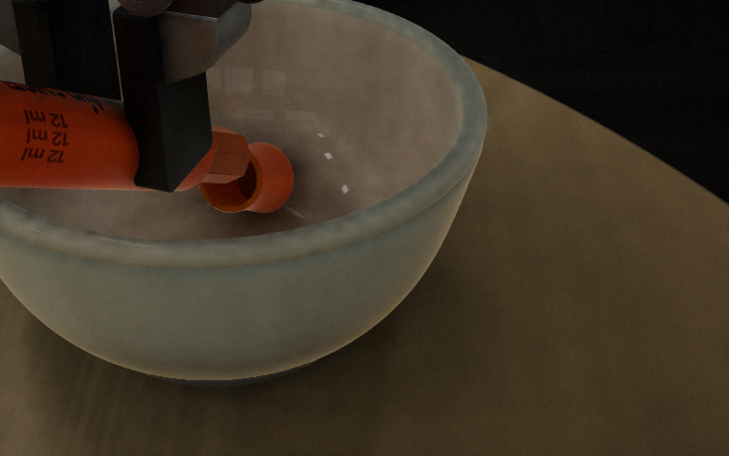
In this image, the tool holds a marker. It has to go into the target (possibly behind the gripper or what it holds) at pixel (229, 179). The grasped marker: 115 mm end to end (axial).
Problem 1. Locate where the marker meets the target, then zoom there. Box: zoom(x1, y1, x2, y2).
zoom(180, 50, 360, 230)
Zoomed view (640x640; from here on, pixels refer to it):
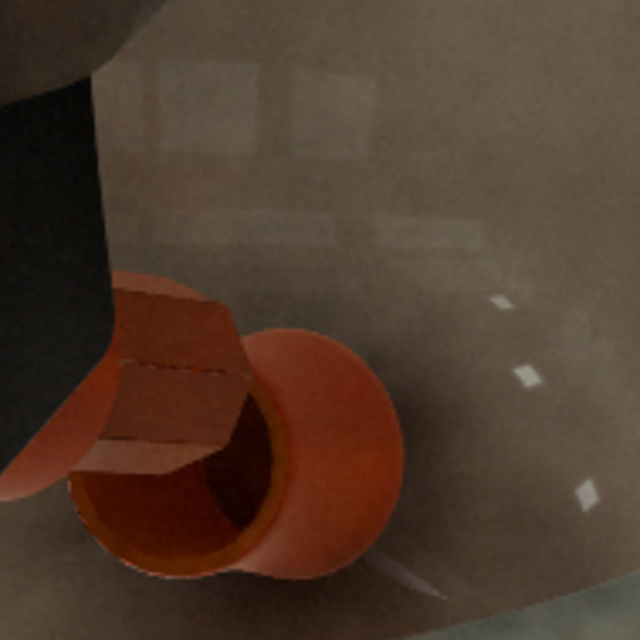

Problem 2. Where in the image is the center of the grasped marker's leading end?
[162, 376]

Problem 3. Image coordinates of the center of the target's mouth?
[176, 458]

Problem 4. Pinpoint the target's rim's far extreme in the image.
[79, 459]

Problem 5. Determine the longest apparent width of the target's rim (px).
202

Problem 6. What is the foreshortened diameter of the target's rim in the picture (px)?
190

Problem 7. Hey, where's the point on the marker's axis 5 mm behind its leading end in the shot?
[132, 373]

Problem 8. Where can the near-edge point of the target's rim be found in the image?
[274, 457]

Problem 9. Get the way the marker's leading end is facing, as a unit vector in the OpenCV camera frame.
[0.29, -0.02, 0.96]

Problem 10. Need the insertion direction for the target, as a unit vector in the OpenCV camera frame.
[0.23, -0.05, 0.97]

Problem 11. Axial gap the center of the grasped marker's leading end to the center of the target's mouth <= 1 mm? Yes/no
No

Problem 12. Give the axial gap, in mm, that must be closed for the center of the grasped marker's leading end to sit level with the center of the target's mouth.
20.0 mm

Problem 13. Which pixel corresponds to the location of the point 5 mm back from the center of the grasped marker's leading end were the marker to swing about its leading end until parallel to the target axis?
[136, 375]

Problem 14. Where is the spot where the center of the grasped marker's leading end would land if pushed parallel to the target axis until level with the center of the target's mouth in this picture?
[256, 377]

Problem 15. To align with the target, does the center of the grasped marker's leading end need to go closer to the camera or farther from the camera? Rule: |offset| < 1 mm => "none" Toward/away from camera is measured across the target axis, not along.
Farther

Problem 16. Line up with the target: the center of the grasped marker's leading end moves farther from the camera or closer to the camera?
Farther

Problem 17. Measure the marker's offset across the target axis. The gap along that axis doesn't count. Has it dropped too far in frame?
No

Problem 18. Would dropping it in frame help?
Yes

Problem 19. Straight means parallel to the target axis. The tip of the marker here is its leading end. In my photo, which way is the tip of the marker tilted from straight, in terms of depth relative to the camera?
Toward the camera

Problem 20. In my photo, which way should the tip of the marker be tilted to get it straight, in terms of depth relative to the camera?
Away from the camera

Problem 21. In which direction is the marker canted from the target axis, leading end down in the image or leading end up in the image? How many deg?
2 deg down
